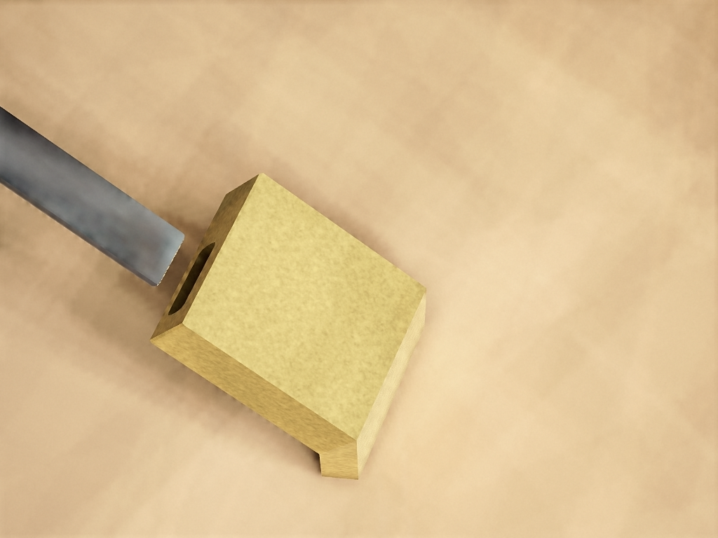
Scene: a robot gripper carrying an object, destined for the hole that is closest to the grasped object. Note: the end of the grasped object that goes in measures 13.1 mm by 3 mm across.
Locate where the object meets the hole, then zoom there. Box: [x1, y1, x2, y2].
[0, 70, 370, 440]
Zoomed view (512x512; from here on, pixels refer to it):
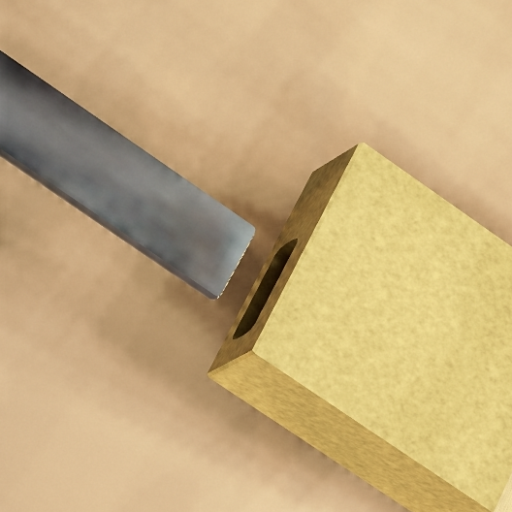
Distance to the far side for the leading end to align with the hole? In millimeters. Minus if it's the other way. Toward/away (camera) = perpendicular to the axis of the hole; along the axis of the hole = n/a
10.0
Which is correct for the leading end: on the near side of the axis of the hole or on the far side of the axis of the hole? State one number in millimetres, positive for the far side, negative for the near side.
-10.0
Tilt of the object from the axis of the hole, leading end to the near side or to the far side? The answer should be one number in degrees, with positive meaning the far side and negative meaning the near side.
0.4
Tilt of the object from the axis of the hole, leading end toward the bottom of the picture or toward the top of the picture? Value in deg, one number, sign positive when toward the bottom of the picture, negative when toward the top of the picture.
0.3
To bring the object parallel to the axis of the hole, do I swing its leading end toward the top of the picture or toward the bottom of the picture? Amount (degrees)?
0.3° up
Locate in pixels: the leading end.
[236, 265]
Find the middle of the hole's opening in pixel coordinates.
[265, 288]
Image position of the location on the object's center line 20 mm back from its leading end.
[123, 188]
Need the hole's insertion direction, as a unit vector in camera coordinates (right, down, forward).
[0.78, 0.55, 0.30]
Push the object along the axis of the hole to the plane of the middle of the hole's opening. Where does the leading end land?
[280, 295]
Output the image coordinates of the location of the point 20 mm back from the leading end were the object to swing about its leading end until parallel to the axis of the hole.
[123, 189]
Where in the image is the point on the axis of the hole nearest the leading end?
[221, 259]
